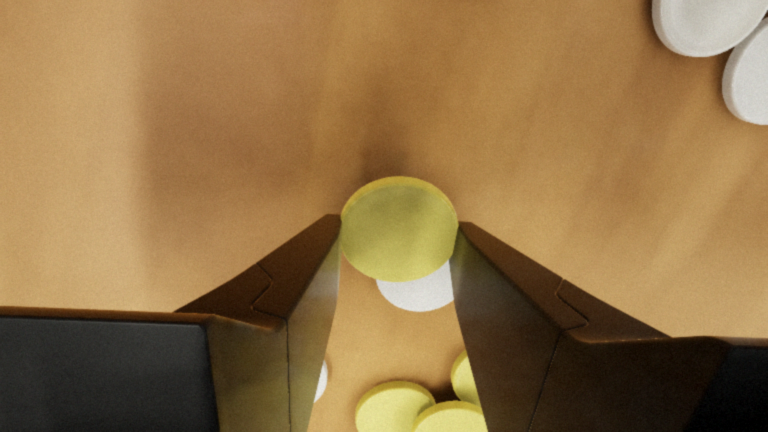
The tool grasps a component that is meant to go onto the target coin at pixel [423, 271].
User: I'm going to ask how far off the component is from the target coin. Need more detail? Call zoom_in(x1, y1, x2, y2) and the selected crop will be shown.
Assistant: zoom_in(150, 0, 570, 420)
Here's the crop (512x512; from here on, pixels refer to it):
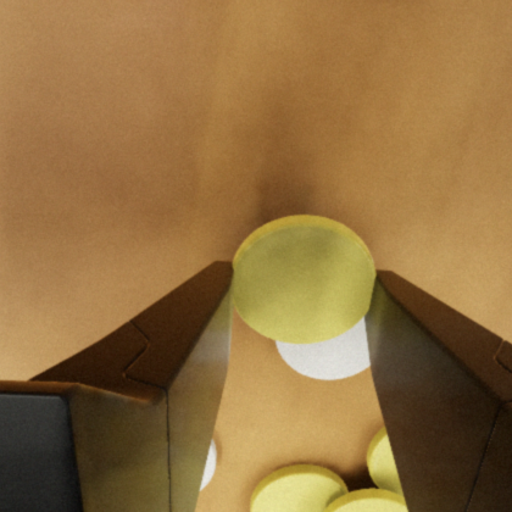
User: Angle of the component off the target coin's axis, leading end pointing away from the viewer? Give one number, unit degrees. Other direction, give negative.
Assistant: -7.1
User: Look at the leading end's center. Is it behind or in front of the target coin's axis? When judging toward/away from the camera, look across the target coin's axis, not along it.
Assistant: In front
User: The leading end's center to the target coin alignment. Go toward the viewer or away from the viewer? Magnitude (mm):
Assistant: Away, 23 mm
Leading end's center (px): (302, 278)
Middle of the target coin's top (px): (333, 331)
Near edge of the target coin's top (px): (319, 279)
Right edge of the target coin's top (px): (391, 315)
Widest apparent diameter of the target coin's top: 119 px
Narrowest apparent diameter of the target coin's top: 101 px
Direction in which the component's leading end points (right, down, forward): [-0.01, -0.53, 0.85]
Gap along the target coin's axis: 14 mm
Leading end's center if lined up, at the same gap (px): (344, 365)
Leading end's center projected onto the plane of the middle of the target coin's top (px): (295, 250)
